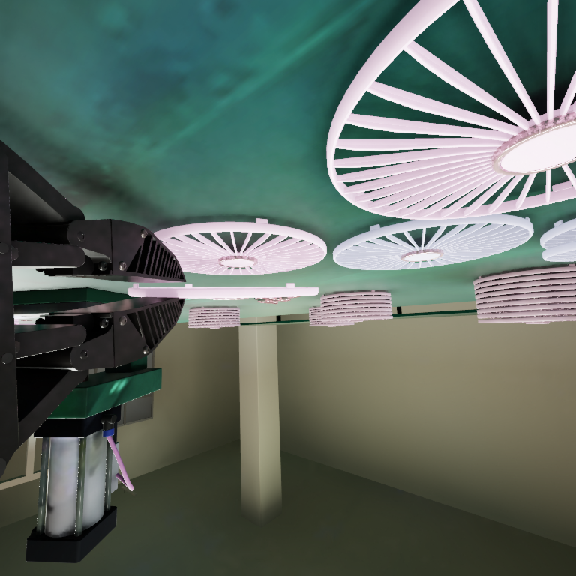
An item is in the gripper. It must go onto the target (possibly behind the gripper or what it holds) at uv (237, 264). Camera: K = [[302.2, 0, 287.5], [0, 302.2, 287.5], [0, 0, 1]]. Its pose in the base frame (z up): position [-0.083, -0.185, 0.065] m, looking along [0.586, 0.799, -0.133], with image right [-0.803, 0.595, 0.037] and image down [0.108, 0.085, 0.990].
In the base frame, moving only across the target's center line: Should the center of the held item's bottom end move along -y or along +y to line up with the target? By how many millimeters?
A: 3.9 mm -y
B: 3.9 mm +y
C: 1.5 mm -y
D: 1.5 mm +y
B
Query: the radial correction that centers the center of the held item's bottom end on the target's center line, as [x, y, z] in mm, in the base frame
[-6.2, 3.9, 0.0]
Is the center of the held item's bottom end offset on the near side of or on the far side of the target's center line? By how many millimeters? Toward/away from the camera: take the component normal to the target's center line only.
Unclear from this view: probably between 12.0 mm to the near side and 4.0 mm to the far side. A closer look or another angle would help.
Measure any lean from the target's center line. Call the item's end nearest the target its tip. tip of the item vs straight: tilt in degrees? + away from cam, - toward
-8°
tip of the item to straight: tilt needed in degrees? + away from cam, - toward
+8°
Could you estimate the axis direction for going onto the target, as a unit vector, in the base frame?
[0.00, 0.00, -1.00]
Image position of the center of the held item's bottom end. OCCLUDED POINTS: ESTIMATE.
(228, 283)
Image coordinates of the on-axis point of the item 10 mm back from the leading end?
(229, 296)
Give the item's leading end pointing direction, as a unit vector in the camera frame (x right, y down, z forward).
[0.00, -1.00, -0.01]
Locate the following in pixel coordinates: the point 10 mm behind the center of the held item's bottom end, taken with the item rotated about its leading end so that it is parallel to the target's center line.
(229, 296)
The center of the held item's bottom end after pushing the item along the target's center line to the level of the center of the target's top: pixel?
(228, 264)
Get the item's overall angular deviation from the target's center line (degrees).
8 deg
